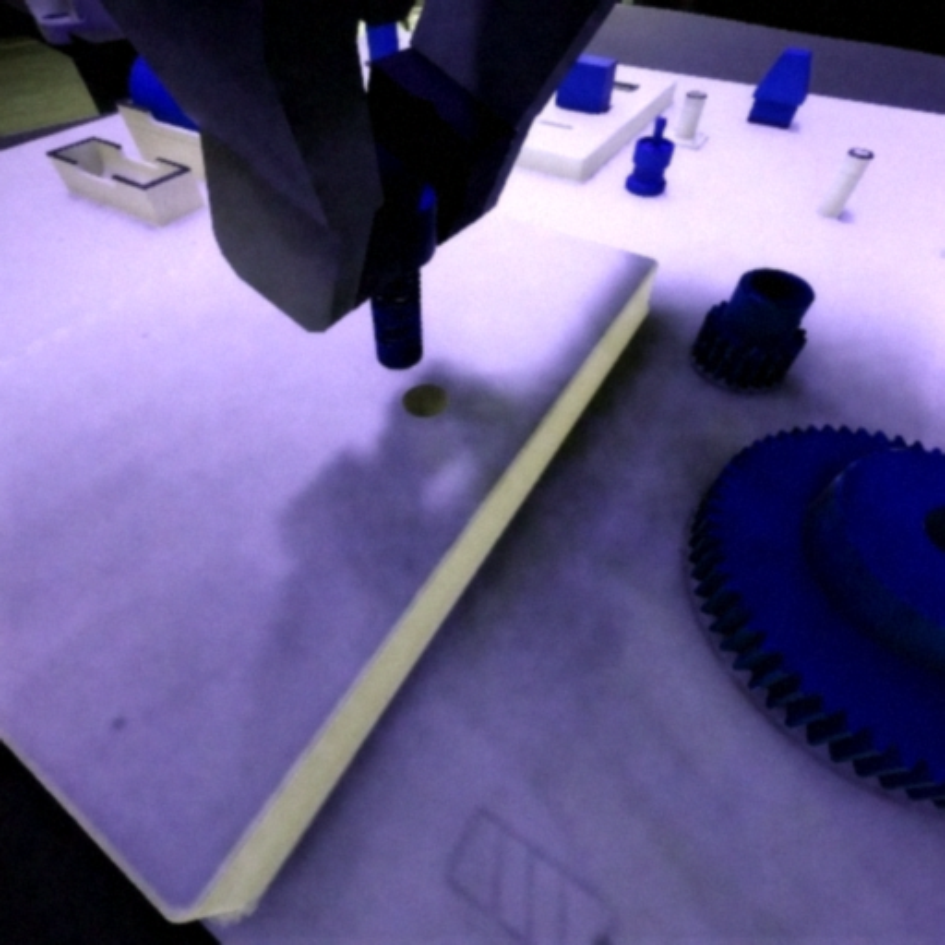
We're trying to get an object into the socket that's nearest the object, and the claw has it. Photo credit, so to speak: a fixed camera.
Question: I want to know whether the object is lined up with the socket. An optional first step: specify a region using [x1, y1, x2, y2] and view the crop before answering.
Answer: [290, 250, 500, 460]
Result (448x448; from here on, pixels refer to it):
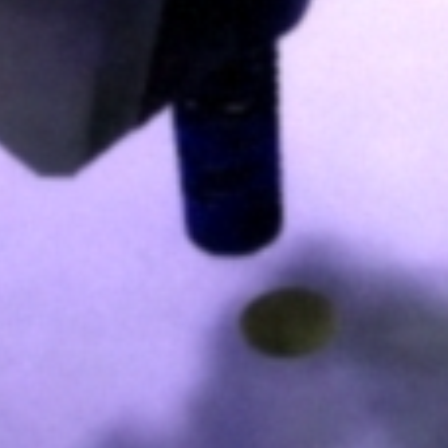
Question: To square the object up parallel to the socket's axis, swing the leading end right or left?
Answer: Right
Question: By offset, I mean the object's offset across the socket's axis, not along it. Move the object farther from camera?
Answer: No
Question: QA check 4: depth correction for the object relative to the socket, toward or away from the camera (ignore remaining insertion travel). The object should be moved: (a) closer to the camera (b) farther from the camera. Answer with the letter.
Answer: a
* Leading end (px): (235, 227)
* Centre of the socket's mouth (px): (289, 320)
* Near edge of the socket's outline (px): (294, 356)
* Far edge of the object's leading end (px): (231, 196)
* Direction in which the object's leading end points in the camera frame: [-0.06, 0.59, 0.81]
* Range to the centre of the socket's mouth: 9.5 cm
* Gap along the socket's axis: 9.2 mm
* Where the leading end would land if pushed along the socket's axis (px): (246, 307)
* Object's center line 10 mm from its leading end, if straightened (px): (219, 124)
